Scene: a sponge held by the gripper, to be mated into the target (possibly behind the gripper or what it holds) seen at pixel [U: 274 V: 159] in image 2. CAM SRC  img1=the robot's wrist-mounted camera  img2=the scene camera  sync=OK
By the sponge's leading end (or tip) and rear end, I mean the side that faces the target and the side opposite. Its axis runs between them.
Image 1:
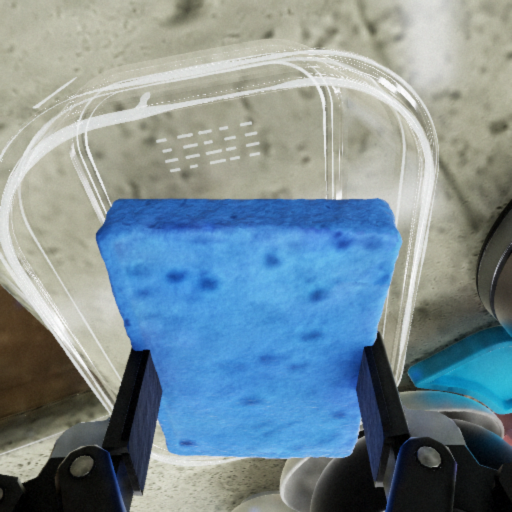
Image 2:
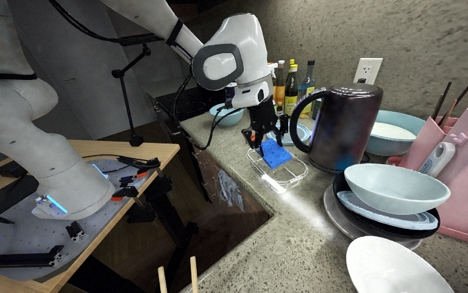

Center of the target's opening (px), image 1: [251, 341]
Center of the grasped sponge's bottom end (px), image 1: [256, 337]
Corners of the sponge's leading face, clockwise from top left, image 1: [107, 195], [396, 192], [348, 425], [175, 422]
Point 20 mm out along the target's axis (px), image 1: [261, 389]
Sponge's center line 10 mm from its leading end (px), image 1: [255, 363]
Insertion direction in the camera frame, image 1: [-0.17, -0.66, 0.73]
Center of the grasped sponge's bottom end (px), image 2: [272, 153]
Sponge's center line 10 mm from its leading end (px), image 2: [271, 151]
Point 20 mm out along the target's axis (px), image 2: [274, 153]
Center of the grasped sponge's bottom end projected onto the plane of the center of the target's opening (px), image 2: [272, 156]
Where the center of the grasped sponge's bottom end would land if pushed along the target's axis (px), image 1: [251, 315]
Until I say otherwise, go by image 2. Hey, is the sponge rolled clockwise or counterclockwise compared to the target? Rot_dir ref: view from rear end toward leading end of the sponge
Clockwise
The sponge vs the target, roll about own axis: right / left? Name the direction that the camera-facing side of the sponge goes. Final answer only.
Left
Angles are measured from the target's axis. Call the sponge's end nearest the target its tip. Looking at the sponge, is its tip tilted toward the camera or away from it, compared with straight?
away
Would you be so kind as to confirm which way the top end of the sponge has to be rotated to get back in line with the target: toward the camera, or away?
Away
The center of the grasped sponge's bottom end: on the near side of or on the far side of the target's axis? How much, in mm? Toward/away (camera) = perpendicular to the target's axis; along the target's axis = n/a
12.8 mm to the far side
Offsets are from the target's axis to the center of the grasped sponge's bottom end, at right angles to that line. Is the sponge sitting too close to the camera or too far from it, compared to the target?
Too far
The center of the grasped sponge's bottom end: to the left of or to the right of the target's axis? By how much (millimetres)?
7.6 mm left
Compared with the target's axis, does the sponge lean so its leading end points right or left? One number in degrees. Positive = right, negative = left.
11
